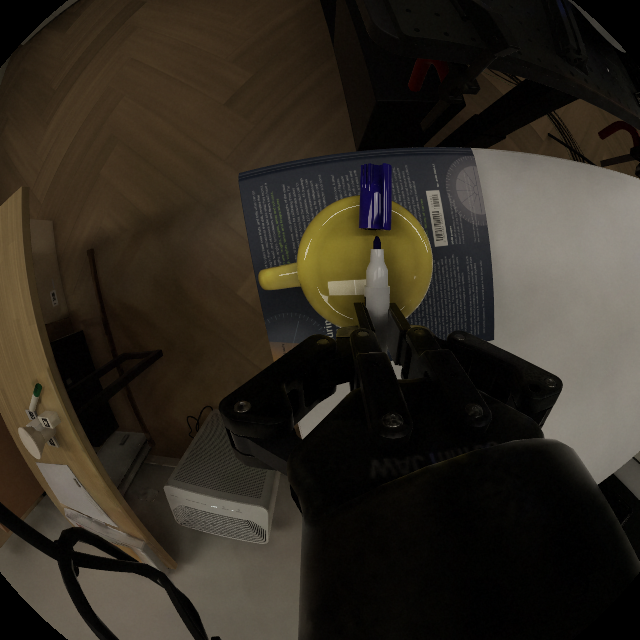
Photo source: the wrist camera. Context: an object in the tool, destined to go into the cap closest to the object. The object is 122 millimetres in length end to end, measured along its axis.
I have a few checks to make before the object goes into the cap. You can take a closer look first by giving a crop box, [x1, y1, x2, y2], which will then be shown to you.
[340, 210, 440, 310]
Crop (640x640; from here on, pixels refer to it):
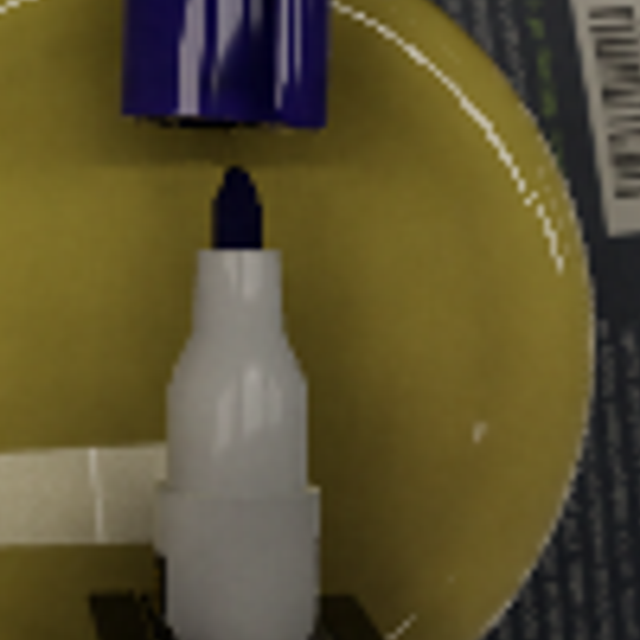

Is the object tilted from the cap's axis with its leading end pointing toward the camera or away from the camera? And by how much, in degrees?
0°

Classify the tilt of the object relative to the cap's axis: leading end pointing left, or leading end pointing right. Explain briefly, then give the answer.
Leading end at (237, 165)
30 mm back along its center line: (236, 503)
If it were straight, that would be at (218, 502)
The difference has a component of 18.2 px right
At about 11.15 px/mm, that's 18.2 / 11.15 = 1.6 mm
Its tail end leans asin(1.6 / 30) = 3° that way, so its leading end points left
Final answer: left
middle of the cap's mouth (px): (206, 124)
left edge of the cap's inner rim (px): (132, 120)
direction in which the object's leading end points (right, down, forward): [-0.02, -0.97, -0.25]

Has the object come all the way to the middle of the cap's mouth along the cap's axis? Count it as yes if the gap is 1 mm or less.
no
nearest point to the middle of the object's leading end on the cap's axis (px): (204, 165)
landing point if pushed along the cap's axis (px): (238, 124)
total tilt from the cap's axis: 3°
